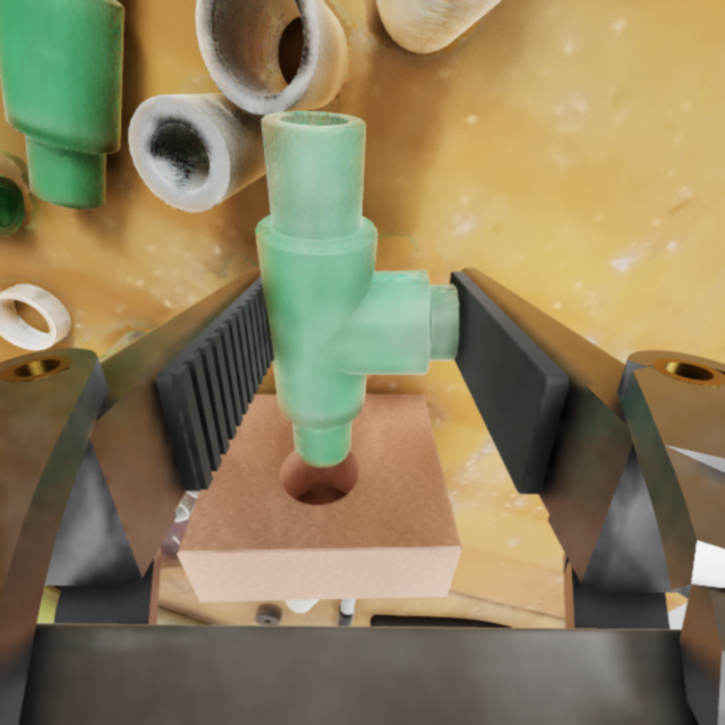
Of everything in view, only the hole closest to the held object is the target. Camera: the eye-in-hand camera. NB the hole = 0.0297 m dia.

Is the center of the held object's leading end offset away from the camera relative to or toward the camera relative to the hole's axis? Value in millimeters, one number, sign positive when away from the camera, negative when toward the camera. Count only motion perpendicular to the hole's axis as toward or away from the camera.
-0.3

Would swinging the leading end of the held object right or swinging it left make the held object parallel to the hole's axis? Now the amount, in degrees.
0°

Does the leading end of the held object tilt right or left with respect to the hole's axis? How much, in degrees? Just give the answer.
0°

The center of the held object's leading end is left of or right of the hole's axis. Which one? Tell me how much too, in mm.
1.6 mm right

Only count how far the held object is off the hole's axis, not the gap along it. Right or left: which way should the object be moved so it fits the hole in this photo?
left

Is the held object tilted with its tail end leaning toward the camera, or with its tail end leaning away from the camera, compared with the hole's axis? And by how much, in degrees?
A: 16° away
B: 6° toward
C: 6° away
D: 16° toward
B

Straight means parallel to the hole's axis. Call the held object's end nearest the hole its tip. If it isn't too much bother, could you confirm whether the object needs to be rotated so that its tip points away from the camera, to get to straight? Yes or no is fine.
No
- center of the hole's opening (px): (319, 470)
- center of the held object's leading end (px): (323, 444)
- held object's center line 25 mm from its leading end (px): (320, 395)
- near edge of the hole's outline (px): (321, 504)
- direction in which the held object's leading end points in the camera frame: [-0.04, 0.76, 0.65]
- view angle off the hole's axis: 39°

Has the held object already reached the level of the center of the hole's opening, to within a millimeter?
no
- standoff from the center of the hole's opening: 14.1 mm
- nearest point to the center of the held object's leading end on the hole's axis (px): (318, 444)
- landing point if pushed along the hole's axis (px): (324, 470)
